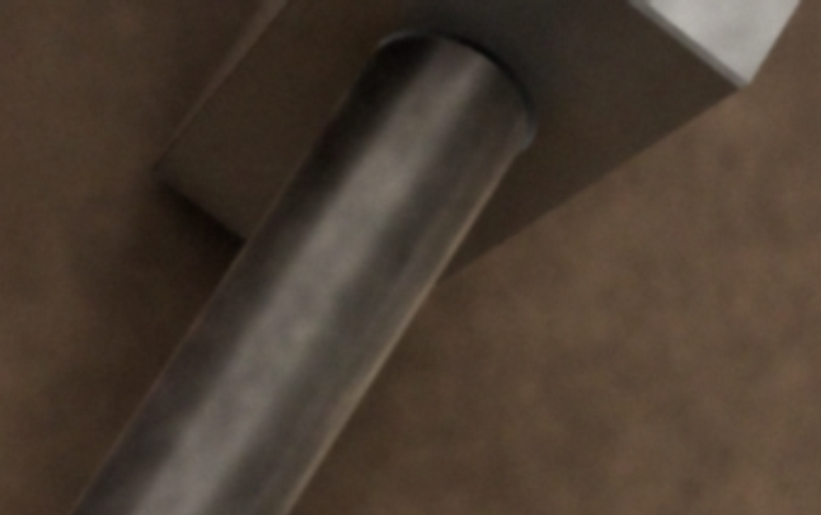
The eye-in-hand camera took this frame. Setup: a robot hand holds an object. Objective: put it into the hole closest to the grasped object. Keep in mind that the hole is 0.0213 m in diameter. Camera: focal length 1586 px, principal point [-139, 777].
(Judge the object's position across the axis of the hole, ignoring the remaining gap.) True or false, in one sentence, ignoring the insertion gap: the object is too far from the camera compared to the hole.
False, it is not too far from the camera.
